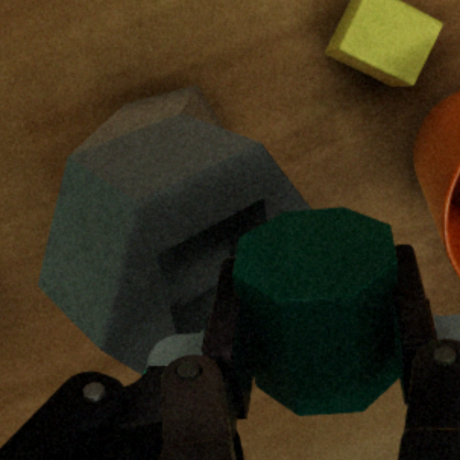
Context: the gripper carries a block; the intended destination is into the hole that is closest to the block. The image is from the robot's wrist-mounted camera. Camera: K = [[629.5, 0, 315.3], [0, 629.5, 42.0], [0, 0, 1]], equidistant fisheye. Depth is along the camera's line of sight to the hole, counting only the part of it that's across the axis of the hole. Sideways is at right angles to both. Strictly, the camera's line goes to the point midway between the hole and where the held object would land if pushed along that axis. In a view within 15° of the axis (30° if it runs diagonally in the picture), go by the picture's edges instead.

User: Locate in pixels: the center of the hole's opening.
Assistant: [223, 280]

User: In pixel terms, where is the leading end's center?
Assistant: [271, 282]

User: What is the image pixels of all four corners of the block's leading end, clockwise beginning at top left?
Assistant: [233, 239], [288, 208], [303, 317], [255, 351]

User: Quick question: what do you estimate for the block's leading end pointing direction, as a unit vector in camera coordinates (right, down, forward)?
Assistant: [-0.71, -0.12, 0.69]

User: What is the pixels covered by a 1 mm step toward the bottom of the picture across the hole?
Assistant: 3.3

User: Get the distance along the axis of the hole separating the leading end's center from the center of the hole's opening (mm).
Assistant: 22.4

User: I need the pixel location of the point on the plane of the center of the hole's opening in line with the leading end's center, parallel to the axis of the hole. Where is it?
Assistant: [218, 252]

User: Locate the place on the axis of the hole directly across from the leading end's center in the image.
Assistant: [275, 311]

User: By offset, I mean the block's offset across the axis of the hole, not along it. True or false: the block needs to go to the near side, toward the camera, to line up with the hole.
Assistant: False

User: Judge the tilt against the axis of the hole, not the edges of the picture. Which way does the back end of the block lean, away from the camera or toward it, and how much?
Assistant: Toward the camera, 1.6 degrees.

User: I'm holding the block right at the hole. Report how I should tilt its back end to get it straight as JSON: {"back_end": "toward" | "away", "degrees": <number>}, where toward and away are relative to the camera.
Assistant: {"back_end": "away", "degrees": 1.6}

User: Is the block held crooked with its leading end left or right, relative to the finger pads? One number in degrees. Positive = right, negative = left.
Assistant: -45.7
